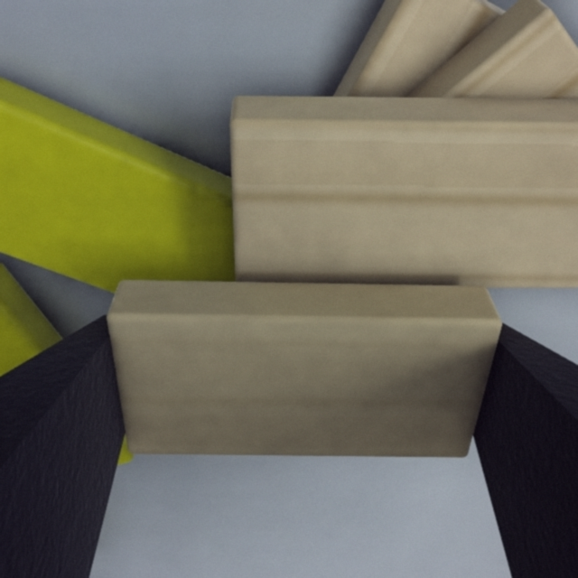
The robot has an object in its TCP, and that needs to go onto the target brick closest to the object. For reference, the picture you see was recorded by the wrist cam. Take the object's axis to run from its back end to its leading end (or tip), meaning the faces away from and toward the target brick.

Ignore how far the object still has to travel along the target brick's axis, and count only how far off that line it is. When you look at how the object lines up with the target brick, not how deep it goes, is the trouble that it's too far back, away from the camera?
Yes

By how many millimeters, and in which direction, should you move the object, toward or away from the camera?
14 mm toward the camera

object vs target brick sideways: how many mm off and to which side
16 mm, left

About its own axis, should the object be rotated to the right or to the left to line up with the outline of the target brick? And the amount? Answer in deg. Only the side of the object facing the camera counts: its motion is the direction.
0°

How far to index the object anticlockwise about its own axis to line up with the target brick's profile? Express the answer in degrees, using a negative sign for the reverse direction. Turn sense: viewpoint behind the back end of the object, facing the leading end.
0

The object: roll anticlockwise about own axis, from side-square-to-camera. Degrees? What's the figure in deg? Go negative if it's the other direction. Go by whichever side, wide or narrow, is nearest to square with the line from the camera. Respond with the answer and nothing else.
-4

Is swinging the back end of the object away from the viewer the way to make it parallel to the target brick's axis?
yes

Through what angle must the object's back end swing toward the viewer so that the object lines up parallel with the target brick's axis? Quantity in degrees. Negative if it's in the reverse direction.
-3

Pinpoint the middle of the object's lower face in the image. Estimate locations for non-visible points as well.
(300, 353)

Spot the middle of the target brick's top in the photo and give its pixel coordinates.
(422, 214)

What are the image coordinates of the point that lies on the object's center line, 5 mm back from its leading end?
(301, 382)

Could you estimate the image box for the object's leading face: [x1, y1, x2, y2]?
[118, 277, 487, 417]

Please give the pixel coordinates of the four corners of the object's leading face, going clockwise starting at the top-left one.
(118, 277), (487, 283), (455, 417), (138, 413)

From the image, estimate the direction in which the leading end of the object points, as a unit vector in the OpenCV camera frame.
[-0.01, -0.56, 0.83]

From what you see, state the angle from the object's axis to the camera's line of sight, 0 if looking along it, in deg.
40

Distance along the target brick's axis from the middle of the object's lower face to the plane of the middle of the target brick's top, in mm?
3 mm

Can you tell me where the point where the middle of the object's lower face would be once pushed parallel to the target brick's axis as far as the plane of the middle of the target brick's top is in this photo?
(299, 335)

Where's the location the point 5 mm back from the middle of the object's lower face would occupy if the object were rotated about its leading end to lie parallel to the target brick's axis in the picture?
(302, 384)
